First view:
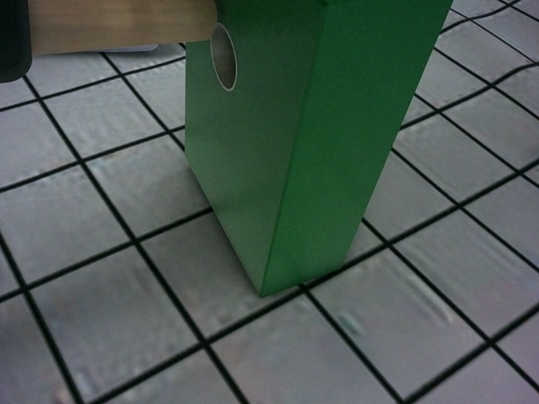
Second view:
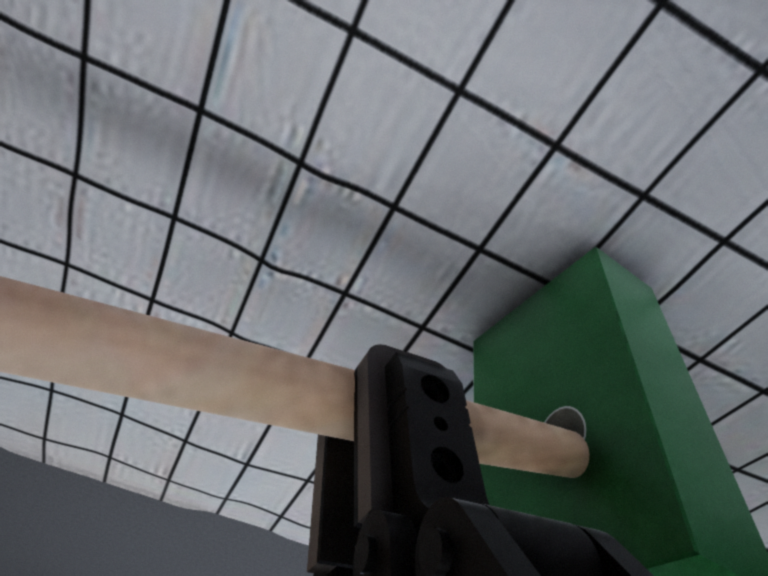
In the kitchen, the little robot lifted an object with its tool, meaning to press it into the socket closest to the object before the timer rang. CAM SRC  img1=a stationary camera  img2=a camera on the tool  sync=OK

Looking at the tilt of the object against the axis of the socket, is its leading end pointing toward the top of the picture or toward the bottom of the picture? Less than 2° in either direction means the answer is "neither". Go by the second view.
Up

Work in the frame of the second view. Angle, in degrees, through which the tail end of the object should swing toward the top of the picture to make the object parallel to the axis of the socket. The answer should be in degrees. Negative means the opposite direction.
12.2

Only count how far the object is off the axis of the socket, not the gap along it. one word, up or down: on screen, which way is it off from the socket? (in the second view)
down

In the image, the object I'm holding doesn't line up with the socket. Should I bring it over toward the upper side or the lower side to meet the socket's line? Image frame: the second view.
upper

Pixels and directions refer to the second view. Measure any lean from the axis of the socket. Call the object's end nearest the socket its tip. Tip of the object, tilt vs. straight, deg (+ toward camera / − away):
-4.6°

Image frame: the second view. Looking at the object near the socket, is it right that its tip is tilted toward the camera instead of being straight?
No

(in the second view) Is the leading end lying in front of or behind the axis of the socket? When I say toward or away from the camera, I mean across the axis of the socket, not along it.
In front

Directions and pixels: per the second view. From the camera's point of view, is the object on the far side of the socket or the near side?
The near side

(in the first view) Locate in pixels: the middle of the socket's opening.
(223, 57)

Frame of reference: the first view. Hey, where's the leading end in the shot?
(207, 15)

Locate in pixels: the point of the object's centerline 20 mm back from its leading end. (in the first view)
(136, 17)

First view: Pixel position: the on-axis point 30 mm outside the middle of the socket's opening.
(113, 79)

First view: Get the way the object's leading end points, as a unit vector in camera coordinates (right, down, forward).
[0.80, -0.21, 0.56]

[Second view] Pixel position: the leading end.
(574, 454)

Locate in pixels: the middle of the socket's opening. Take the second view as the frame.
(561, 434)

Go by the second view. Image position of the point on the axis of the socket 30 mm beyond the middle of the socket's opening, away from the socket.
(484, 391)

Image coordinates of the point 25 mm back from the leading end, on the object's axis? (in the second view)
(502, 438)

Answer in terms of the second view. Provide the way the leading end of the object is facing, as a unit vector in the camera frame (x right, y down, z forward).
[0.88, 0.30, 0.37]

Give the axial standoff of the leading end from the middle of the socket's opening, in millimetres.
2.8 mm

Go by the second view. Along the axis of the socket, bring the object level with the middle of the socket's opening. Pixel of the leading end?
(581, 458)

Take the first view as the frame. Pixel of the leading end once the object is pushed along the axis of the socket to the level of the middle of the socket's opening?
(217, 14)
